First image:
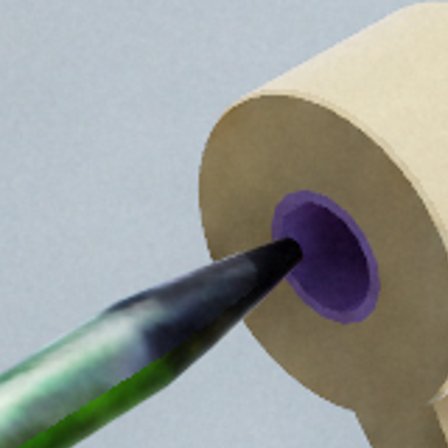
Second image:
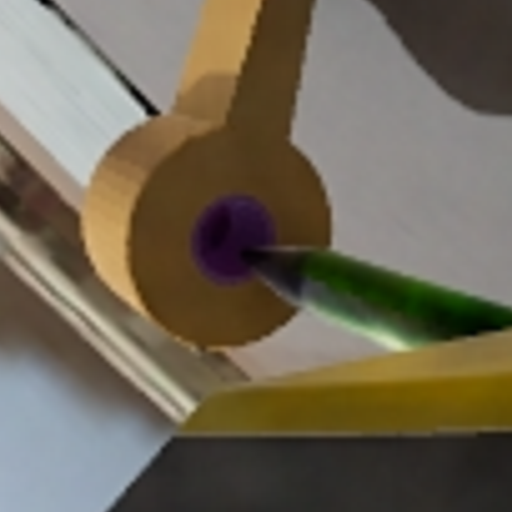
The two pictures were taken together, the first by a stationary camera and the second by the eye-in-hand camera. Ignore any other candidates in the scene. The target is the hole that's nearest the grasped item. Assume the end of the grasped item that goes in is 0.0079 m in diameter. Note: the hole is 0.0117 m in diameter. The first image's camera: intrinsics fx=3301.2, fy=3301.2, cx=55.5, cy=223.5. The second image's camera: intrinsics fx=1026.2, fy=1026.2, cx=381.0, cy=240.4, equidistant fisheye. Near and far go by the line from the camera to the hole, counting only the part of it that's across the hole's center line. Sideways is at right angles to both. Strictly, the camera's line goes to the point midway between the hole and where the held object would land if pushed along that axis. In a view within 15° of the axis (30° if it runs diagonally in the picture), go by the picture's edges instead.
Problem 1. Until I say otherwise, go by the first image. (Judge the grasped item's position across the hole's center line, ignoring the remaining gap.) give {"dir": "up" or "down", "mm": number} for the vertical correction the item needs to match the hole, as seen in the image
{"dir": "down", "mm": 2.3}
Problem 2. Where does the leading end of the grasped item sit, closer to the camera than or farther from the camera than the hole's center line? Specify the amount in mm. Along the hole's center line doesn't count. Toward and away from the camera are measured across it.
1.6 mm farther
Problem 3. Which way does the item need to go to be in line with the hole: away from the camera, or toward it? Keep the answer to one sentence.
It needs to go toward the camera.
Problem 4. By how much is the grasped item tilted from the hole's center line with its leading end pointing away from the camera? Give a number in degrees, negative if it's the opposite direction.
-6
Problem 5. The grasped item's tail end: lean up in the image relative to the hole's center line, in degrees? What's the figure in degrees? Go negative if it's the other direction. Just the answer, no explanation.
-1
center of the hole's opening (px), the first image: [324, 257]
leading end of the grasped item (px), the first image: [300, 244]
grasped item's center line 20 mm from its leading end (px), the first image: [149, 340]
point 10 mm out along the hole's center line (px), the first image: [254, 300]
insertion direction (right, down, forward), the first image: [0.72, -0.41, 0.56]
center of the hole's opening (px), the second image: [234, 240]
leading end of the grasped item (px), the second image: [244, 254]
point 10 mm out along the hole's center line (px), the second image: [261, 253]
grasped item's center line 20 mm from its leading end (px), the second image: [317, 281]
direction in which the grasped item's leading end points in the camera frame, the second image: [-0.61, -0.17, 0.77]
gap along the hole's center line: 0.6 mm
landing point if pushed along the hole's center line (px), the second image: [243, 254]
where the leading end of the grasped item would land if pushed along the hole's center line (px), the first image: [304, 242]
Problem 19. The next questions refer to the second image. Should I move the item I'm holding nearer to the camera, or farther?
I should move it nearer.
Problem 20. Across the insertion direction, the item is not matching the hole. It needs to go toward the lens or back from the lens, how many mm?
Toward the lens, 2.5 mm.
